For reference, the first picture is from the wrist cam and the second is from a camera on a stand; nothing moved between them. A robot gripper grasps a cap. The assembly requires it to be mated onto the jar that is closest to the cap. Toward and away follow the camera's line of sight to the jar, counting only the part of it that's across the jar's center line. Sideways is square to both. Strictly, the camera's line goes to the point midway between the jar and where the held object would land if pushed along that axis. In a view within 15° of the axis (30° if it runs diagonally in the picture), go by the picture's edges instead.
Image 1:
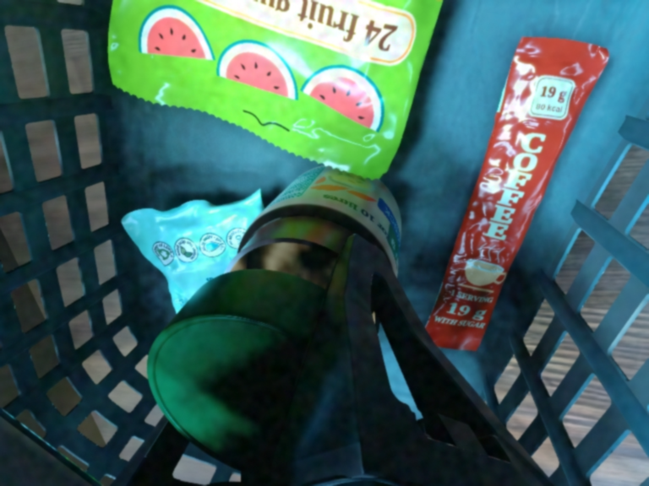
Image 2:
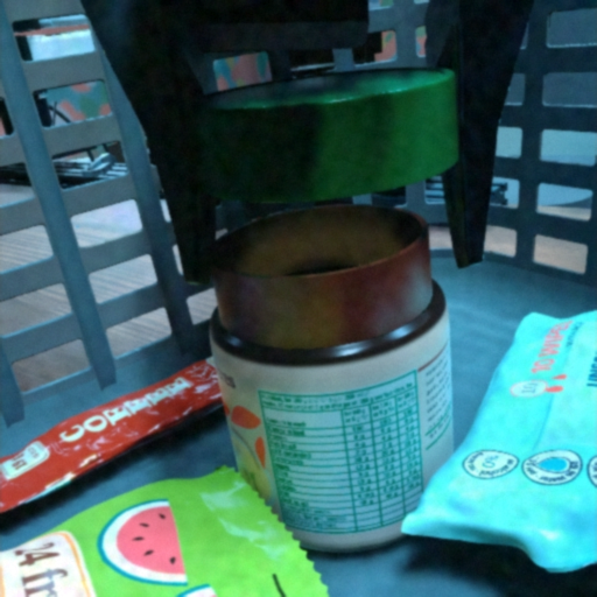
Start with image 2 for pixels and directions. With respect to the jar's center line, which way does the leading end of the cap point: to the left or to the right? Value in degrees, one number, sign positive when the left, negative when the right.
1

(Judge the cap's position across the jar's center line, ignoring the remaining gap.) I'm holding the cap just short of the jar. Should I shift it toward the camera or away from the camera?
I should shift it toward the camera.

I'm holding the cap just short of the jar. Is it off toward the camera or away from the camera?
It's off away from the camera.

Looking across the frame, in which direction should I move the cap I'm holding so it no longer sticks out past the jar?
To the left.

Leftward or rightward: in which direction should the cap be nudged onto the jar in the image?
Leftward
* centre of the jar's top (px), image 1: (297, 311)
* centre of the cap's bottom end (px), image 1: (278, 357)
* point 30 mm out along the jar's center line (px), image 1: (267, 374)
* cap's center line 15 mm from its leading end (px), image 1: (260, 394)
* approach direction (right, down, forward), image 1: [0.23, -0.45, 0.86]
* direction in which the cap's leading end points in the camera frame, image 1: [0.24, -0.46, 0.86]
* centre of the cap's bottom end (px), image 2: (326, 166)
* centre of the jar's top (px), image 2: (316, 236)
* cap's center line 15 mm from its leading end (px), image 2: (320, 108)
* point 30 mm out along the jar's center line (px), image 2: (302, 122)
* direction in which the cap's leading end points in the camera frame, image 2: [0.12, 0.91, 0.39]
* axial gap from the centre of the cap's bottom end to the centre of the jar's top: 17.5 mm
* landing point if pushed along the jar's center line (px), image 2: (333, 230)
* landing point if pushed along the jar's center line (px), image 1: (294, 323)

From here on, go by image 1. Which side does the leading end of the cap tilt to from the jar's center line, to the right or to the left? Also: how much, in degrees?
0 degrees

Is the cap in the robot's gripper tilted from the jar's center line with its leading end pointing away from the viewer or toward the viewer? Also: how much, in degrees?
toward, 1 degree
